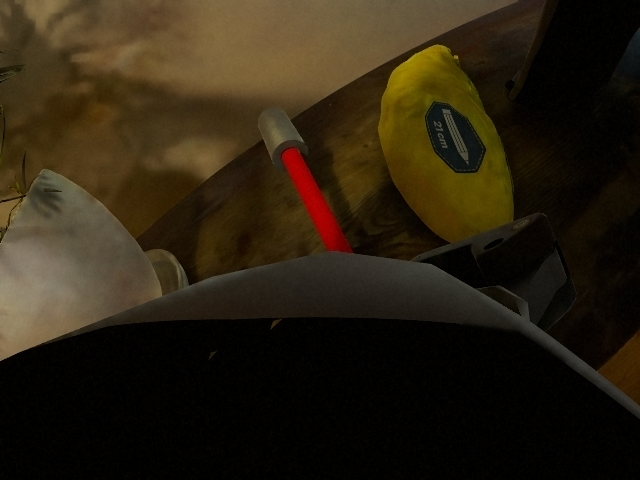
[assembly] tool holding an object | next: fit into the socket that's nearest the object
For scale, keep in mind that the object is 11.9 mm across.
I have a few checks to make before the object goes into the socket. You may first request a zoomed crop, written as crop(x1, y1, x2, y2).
crop(250, 110, 350, 210)
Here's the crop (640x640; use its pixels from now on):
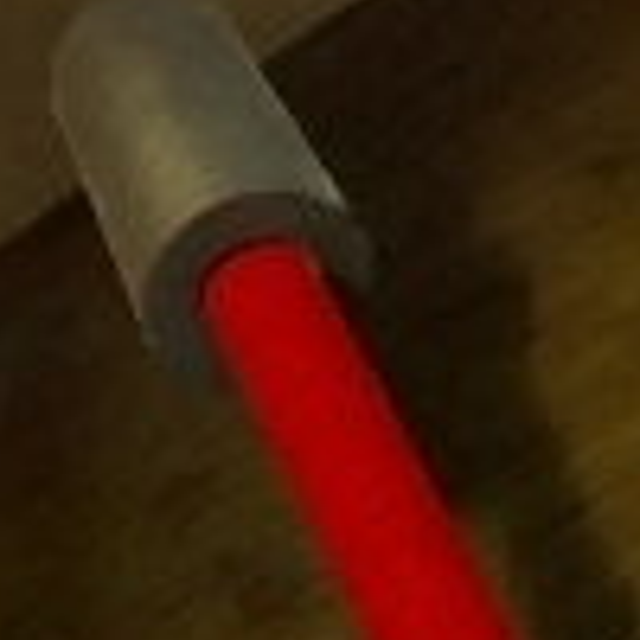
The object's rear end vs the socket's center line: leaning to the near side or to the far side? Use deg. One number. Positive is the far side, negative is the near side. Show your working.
Leading end at [250, 272]
30 mm back along its center line: [368, 500]
If it were straight, that would be at [330, 430]
The difference has a component of 92.7 px to the far side
At about 8.53 px/mm, that's 92.7 / 8.53 = 10.9 mm
Its rear end leans asin(10.9 / 30) = 21° that way, so its leading end points to the near side
=> 21
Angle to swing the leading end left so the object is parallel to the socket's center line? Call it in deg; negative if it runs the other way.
0
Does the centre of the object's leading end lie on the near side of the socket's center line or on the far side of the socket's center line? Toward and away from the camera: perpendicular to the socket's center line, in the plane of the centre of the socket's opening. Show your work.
Leading end at [250, 272], socket at [260, 295]
Gap along the axis ≈ 2.4 mm
Pushed straight in, it lands at [244, 261]
Its miss has a component of 37.3 px to the near side
Scale that way ≈ 8.14 px/mm
Offset = 37.3 / 8.14 = 4.6 mm
=> near side
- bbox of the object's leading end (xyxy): [198, 234, 300, 310]
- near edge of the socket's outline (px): [234, 245]
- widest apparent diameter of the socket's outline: 133 px
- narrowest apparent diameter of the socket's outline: 110 px
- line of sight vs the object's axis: 53°
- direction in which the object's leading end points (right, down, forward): [-0.42, -0.84, 0.34]
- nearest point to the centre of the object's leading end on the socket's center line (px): [265, 307]
